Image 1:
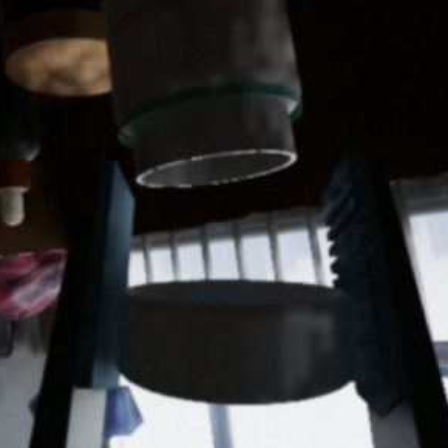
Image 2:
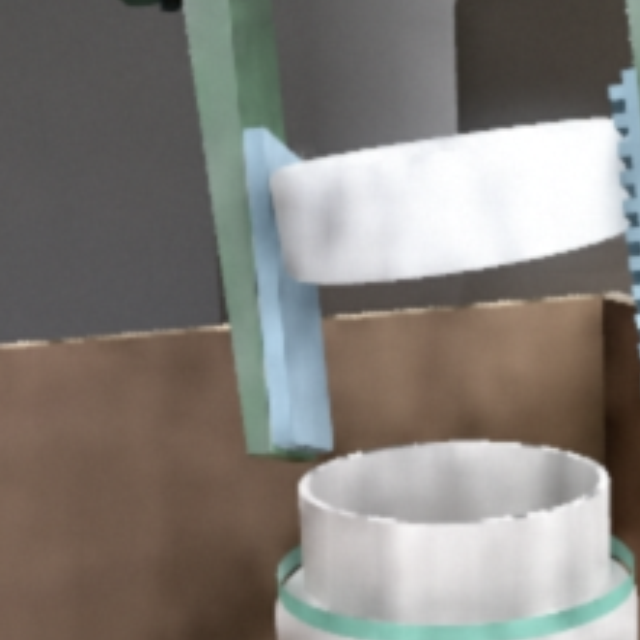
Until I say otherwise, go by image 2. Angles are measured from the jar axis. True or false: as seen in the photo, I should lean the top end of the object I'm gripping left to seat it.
False
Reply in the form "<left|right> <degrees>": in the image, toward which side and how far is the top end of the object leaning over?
left 7
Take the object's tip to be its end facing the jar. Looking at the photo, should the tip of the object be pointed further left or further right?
It should be pointed further left.
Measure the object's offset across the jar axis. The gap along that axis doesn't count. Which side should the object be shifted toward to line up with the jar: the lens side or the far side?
the lens side
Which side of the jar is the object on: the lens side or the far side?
the far side
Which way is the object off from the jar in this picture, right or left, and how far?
Right, 1.8 mm
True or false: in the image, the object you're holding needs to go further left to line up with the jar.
True
